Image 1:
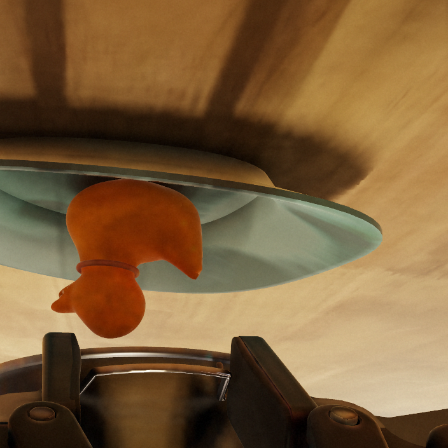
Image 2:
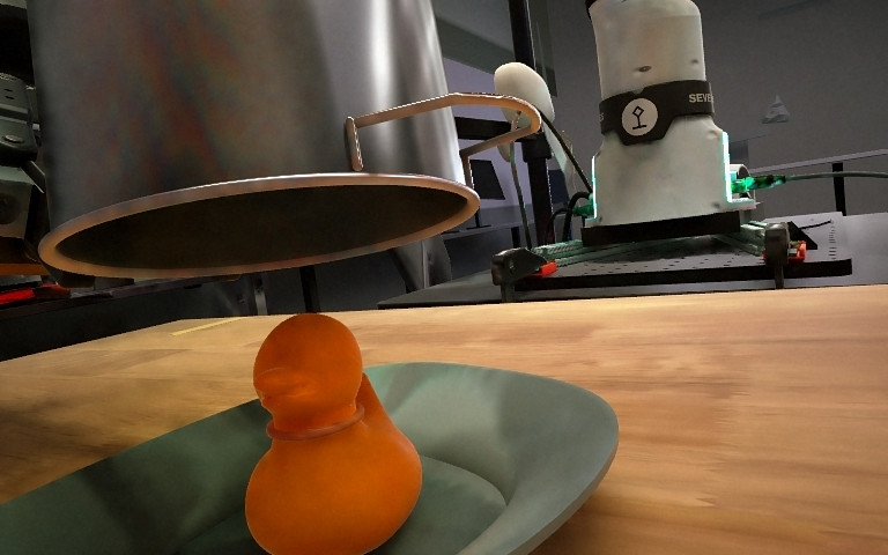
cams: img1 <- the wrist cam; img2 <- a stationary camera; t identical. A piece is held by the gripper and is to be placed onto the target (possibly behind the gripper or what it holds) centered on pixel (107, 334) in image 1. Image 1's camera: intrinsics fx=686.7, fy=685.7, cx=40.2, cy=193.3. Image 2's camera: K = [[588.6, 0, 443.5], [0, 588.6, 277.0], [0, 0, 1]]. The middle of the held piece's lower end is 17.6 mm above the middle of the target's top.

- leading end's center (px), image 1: [124, 387]
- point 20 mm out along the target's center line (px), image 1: [102, 395]
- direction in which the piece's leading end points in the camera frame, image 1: [0.01, -0.88, 0.47]
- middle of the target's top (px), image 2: [303, 319]
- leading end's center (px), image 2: [281, 242]
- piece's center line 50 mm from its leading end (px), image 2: [251, 43]
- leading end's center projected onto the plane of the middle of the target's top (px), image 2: [293, 314]
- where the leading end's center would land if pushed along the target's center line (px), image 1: [129, 331]

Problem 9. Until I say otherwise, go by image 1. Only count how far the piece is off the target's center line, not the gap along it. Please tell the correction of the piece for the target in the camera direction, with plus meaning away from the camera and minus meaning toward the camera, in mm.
+9.6 mm

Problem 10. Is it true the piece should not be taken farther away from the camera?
No

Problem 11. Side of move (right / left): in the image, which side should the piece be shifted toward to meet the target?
Left

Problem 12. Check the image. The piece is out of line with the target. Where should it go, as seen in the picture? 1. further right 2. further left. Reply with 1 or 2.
2

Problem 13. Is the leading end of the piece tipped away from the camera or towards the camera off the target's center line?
away

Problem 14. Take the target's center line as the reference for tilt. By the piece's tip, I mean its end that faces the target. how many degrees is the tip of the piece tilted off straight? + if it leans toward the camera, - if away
-7°
